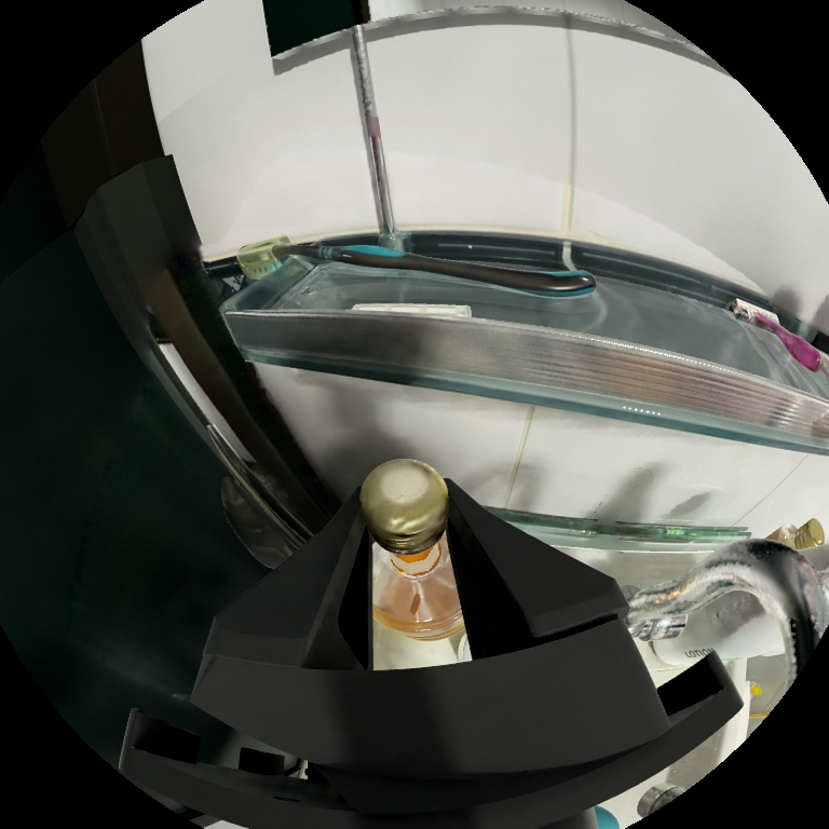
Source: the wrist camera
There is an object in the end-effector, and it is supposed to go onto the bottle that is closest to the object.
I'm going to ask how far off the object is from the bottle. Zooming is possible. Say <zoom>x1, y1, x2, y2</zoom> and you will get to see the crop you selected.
<zoom>340, 440, 490, 590</zoom>
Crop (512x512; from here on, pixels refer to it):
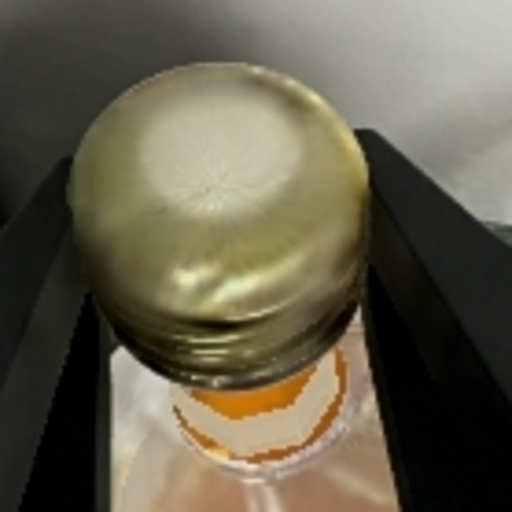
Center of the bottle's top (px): [245, 345]
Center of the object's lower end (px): [229, 262]
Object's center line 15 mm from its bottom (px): [223, 204]
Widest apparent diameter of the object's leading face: 272 px
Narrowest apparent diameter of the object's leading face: 248 px
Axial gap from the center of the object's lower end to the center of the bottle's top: 32.4 mm
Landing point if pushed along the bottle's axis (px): [260, 360]

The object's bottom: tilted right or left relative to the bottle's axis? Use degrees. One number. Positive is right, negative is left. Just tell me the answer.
-4

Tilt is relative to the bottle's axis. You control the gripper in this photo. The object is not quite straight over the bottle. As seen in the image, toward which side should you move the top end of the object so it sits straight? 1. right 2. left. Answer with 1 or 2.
2

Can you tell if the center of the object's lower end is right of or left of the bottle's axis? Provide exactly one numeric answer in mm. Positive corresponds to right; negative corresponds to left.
+1.2

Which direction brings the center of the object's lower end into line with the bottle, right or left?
Left

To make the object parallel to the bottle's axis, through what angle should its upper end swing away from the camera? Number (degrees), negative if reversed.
+4

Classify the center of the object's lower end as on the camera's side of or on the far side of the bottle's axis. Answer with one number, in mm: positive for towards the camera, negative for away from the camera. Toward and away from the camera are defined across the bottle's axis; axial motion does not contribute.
+2.6

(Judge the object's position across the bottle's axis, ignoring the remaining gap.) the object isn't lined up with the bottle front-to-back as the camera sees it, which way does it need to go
back, away from the camera
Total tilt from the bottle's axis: 6°
